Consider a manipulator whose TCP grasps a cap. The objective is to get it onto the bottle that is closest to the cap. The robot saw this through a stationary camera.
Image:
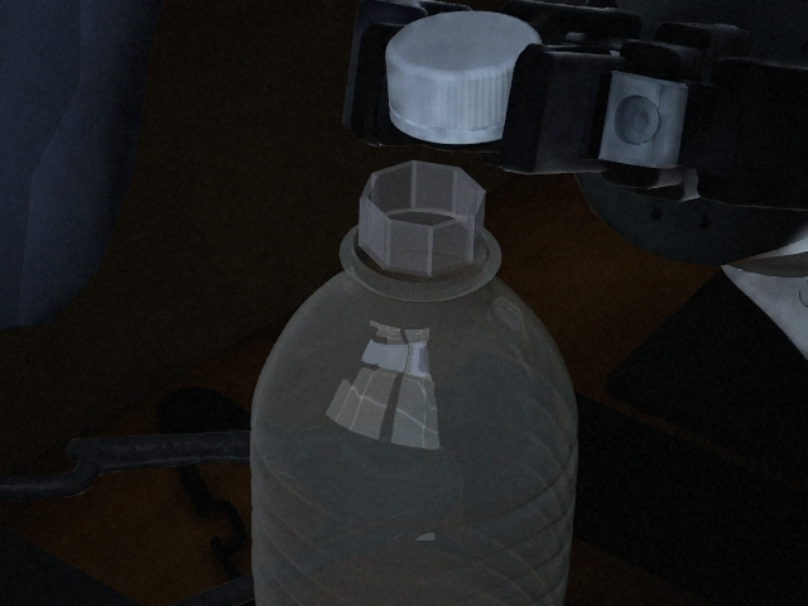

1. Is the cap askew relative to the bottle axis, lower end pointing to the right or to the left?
right
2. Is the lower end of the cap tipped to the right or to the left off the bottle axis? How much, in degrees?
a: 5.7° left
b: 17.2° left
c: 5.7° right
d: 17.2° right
c
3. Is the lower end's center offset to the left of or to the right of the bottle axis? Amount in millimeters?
right, 7.5 mm
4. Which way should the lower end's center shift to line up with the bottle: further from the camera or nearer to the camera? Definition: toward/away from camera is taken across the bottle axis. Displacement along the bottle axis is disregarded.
nearer
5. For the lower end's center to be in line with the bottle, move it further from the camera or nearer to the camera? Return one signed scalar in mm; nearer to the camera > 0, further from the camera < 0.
+10.2
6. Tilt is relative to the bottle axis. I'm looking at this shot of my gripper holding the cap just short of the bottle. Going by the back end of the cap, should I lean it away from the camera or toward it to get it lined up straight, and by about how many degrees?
Toward the camera, 5.6°
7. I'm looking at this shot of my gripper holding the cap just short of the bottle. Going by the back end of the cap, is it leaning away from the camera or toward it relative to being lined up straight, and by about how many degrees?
Away from the camera, 5.6°
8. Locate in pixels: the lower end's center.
(467, 109)
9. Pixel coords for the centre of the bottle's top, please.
(422, 194)
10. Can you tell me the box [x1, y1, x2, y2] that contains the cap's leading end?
[389, 76, 544, 145]
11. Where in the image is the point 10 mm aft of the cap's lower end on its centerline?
(464, 60)
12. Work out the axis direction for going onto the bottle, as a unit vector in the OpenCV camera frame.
[-0.03, 0.81, 0.59]
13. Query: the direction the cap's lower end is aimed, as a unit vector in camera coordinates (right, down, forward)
[0.07, 0.86, 0.50]
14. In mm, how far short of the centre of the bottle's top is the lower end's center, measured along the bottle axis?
12.3 mm
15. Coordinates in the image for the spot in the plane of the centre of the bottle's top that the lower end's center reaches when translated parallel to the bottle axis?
(464, 166)
